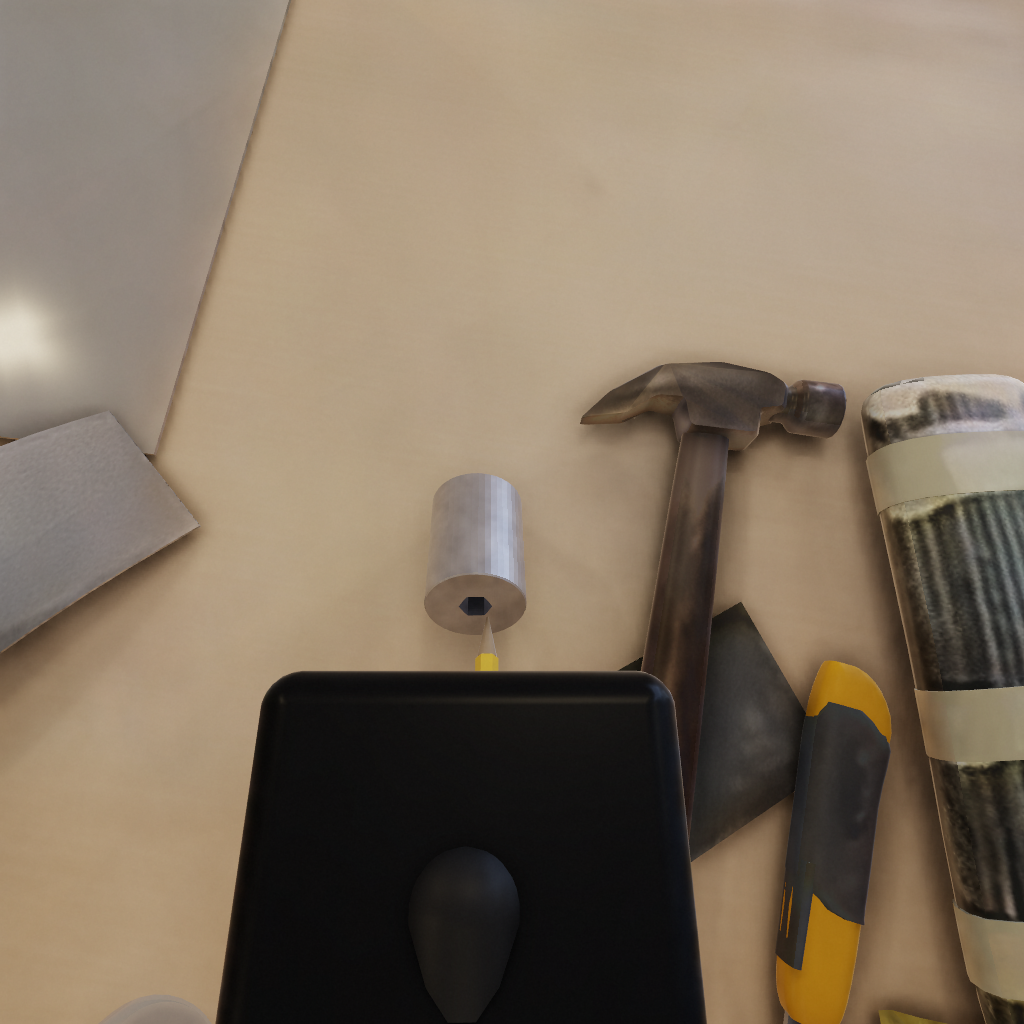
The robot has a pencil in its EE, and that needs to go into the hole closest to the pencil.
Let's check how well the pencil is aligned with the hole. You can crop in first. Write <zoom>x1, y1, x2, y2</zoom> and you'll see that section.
<zoom>410, 560, 540, 690</zoom>
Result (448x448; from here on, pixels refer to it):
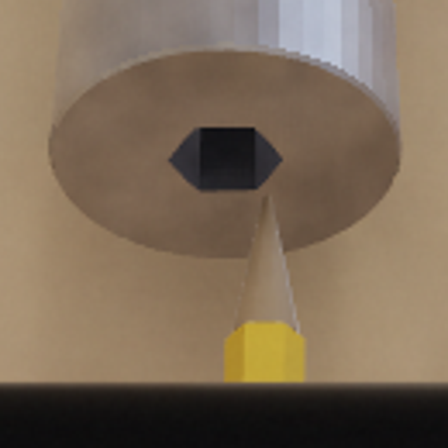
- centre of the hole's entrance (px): (225, 159)
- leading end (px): (267, 196)
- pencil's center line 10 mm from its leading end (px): (265, 283)
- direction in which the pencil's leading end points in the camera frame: [-0.01, -0.77, 0.64]
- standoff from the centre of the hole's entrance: 8 mm
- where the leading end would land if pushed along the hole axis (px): (267, 137)
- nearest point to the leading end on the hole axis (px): (224, 219)
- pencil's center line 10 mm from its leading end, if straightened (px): (267, 279)

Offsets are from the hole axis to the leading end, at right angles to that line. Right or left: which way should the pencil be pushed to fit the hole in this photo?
It should be pushed to the left.

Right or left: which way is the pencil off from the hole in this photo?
It's off to the right.

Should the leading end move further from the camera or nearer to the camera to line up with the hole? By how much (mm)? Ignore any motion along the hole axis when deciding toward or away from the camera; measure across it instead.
further, 4 mm

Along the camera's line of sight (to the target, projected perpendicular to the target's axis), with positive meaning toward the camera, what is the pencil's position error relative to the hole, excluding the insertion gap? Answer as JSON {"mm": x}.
{"mm": 4}

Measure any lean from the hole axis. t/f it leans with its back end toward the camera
false
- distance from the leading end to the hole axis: 6 mm
